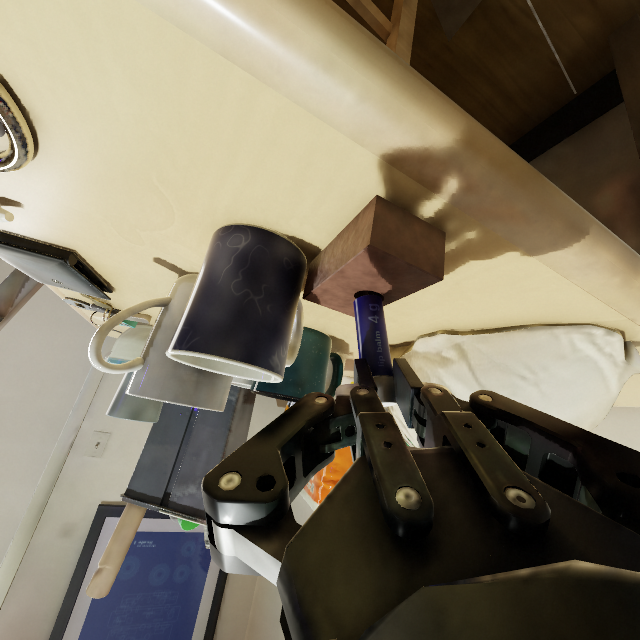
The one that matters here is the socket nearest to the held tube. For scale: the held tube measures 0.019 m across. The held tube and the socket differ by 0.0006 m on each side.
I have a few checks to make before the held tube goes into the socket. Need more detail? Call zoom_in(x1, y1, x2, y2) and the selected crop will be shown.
zoom_in(280, 240, 450, 410)
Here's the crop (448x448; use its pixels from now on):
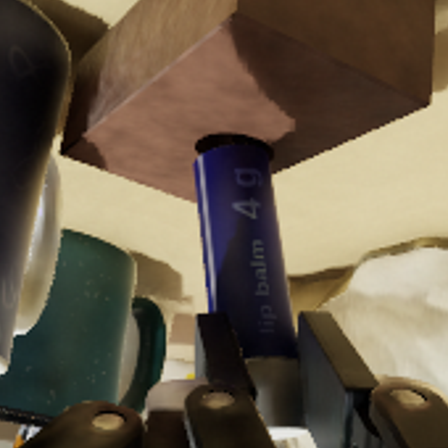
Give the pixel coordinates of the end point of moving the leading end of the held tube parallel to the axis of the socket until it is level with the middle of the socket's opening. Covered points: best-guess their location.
(232, 150)
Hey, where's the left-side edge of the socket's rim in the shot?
(194, 146)
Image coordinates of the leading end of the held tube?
(230, 160)
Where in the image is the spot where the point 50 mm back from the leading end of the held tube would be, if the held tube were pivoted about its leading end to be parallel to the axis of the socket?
(203, 357)
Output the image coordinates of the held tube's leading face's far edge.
(228, 177)
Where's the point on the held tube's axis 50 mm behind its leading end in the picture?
(255, 357)
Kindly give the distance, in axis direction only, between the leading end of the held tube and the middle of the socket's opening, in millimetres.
2.9 mm
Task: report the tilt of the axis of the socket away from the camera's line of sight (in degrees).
65°
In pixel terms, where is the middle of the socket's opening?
(234, 151)
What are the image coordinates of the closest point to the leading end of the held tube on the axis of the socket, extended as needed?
(232, 161)
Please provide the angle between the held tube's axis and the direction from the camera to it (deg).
63°
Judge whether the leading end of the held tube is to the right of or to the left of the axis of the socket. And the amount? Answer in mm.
left, 0.6 mm
